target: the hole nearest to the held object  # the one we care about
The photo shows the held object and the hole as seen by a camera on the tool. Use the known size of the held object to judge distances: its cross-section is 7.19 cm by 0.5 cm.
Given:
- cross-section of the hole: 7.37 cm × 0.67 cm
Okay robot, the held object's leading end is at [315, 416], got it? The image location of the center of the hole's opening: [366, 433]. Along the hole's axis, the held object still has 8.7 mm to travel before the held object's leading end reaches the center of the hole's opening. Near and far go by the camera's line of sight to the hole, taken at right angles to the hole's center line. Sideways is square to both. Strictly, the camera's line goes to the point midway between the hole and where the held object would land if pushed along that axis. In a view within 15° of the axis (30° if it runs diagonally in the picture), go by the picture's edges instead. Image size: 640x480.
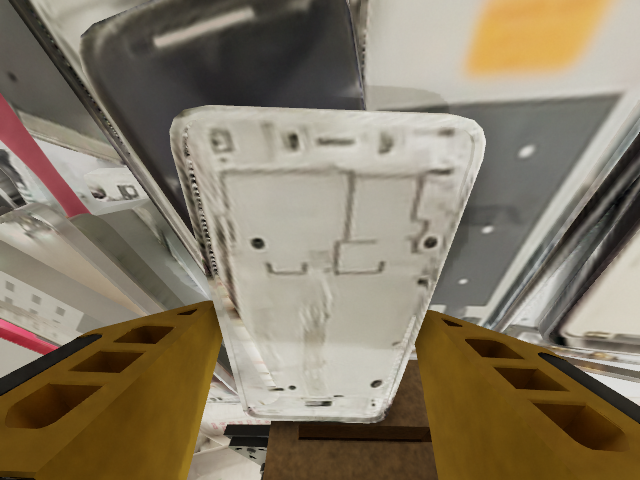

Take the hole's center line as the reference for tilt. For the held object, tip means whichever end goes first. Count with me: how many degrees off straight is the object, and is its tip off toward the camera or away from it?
5 degrees, toward the camera.
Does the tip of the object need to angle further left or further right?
Further left
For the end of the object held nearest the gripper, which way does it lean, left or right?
left
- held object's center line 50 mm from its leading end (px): [317, 359]
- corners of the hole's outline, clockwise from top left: [297, 424], [432, 426], [437, 442], [296, 439]
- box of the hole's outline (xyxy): [296, 424, 437, 442]
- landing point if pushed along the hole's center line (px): [315, 422]
